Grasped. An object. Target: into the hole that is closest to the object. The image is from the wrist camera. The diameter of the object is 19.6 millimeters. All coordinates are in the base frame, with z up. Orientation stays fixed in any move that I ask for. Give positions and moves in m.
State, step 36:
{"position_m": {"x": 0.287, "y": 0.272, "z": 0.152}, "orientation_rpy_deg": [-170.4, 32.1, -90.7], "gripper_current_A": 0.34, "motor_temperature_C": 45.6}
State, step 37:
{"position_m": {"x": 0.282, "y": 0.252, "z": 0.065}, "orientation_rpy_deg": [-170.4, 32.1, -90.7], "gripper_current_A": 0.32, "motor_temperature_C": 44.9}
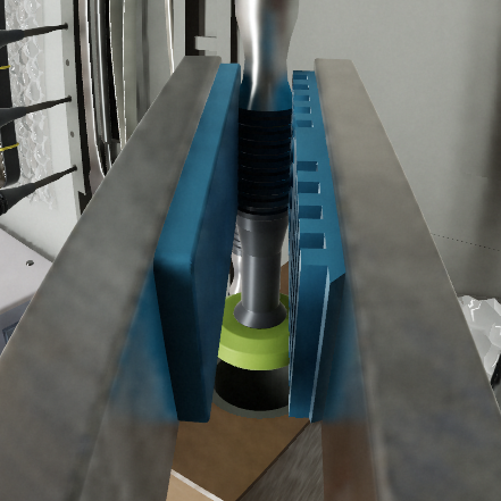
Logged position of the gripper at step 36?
{"x": 0.287, "y": 0.272, "z": 0.152}

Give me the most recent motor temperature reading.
44.9 C

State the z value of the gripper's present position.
0.065 m
